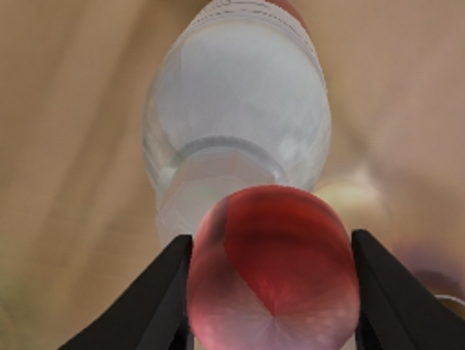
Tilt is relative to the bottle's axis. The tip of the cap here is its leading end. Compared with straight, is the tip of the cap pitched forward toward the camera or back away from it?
The tip is pitched forward toward the camera.

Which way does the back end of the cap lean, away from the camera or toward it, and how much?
Away from the camera, 8 degrees.

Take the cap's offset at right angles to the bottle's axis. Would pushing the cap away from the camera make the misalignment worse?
Yes

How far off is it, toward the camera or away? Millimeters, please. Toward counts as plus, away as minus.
-1.0 mm

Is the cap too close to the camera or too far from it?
Too far

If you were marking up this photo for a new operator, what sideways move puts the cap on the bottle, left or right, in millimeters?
Left, 11.6 mm
